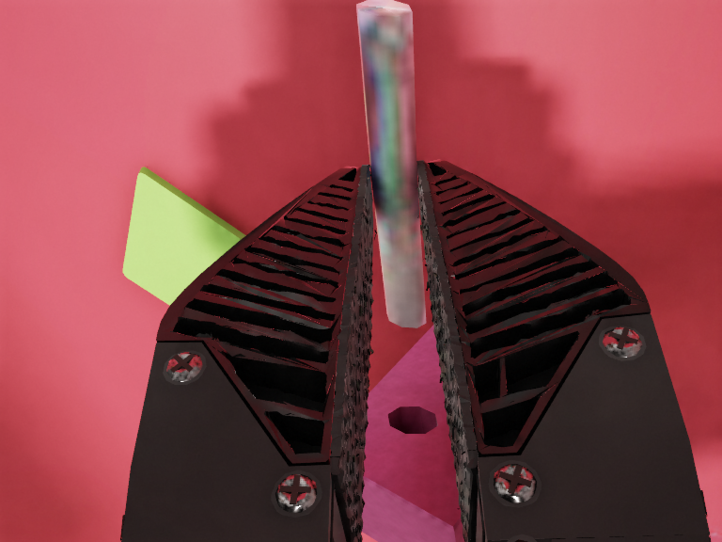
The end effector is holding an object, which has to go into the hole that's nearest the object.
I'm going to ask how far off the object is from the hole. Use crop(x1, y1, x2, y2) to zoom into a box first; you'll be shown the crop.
crop(190, 90, 550, 450)
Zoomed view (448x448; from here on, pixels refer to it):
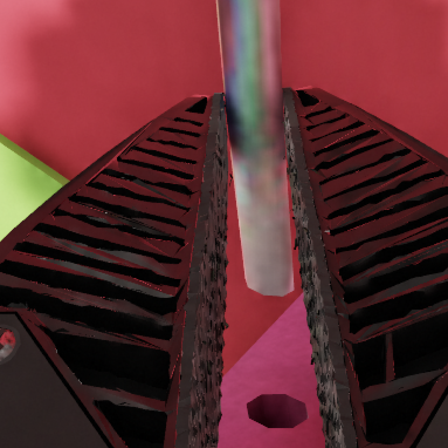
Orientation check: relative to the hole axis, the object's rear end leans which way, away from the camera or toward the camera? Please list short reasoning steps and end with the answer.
Leading end at (269, 284)
50 mm back along its center line: (252, 49)
If it were straight, that would be at (229, 28)
The difference has a component of 21.3 px toward the camera
At about 3.17 px/mm, that's 21.3 / 3.17 = 6.7 mm
Its rear end leans asin(6.7 / 50) = 8° that way, so its leading end points away from the camera
=> Toward
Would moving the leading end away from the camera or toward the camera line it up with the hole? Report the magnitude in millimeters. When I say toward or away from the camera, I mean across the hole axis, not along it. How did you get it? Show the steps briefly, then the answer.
Leading end at (269, 284), hole at (277, 410)
Gap along the axis ≈ 27.4 mm
Pushed straight in, it lands at (285, 388)
Its miss has a component of 20.4 px away from the camera
Scale that way ≈ 3.93 px/mm
Offset = 20.4 / 3.93 = 5.2 mm
=> Toward, 5.2 mm
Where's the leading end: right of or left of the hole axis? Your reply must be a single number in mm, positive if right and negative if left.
+2.3
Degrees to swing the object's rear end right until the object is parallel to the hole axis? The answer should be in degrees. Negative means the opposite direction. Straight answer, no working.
-3
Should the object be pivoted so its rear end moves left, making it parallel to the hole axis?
Yes
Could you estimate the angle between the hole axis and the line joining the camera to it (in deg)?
41 degrees
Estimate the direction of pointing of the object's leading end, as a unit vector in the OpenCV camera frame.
[0.09, 0.70, 0.71]
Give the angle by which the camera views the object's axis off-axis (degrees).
41 degrees
